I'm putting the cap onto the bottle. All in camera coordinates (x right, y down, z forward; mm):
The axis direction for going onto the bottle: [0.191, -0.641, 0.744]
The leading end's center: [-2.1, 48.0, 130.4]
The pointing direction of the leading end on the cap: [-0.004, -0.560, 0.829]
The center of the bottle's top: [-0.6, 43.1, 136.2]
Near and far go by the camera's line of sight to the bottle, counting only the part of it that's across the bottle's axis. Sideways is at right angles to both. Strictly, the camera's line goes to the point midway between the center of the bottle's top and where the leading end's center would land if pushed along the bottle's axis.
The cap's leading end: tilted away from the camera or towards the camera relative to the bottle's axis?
away

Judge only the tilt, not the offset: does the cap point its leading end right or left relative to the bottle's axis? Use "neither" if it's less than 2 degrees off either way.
left

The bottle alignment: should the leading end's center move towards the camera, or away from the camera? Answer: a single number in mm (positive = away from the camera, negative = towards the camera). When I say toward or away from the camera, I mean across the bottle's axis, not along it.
0.0
